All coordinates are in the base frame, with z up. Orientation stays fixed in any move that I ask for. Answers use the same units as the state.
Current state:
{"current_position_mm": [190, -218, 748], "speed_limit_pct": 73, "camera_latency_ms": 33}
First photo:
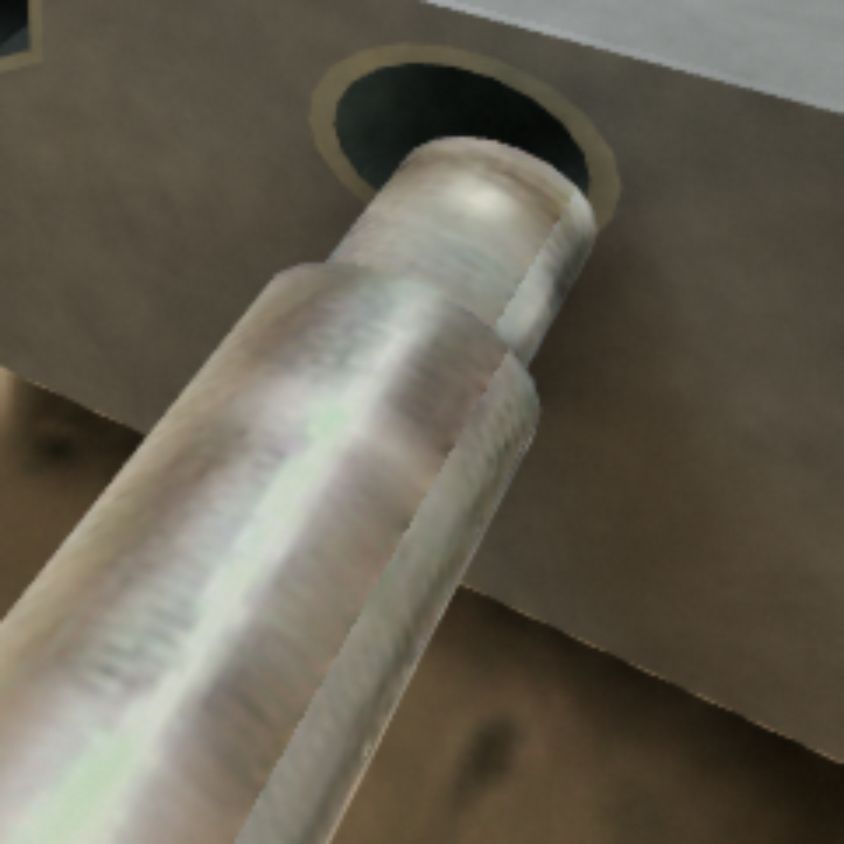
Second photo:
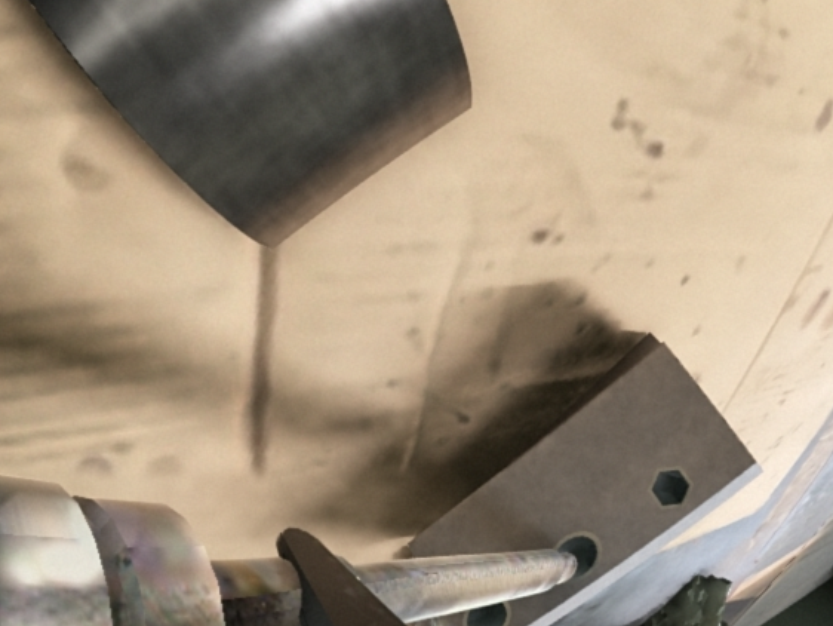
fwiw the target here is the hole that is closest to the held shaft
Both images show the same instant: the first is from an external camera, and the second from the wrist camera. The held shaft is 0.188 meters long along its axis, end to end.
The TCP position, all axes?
[190, -218, 748]

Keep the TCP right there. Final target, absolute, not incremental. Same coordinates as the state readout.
[190, -218, 748]

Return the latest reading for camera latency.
33 ms
